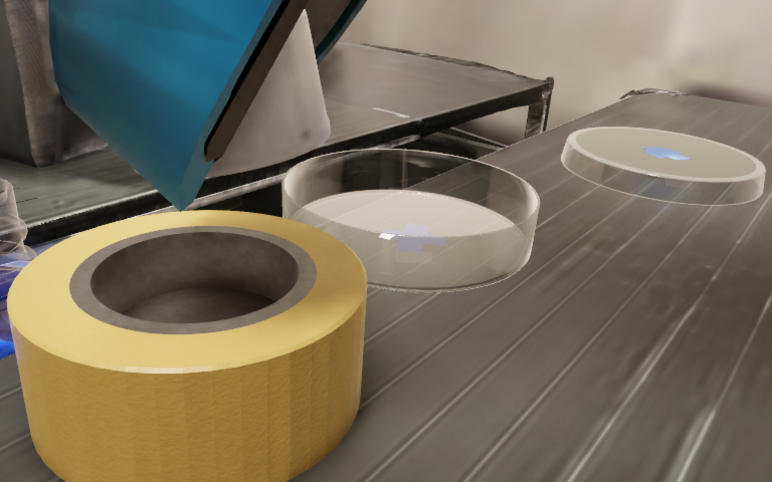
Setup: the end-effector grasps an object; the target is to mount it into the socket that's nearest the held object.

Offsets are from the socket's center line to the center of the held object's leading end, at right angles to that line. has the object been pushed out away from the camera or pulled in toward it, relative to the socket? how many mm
pushed out away from the camera, 5 mm

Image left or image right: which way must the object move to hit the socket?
Image left

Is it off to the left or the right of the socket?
right

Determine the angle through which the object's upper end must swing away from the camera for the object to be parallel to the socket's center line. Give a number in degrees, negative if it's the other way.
-3

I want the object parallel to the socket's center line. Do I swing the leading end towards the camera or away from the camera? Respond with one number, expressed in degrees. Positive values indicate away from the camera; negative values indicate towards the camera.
+3

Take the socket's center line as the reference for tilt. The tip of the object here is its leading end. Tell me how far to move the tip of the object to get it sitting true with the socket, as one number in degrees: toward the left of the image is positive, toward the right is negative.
10°

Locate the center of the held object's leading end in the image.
(234, 147)

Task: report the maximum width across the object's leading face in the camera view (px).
200 px

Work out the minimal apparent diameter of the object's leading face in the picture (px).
47 px

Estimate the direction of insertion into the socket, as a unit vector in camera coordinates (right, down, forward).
[-0.07, 0.91, 0.41]

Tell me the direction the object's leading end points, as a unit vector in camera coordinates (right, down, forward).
[0.13, 0.91, 0.40]

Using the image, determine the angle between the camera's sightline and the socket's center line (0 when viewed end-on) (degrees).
63 degrees

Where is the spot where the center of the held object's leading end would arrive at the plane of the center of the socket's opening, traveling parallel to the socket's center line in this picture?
(237, 260)
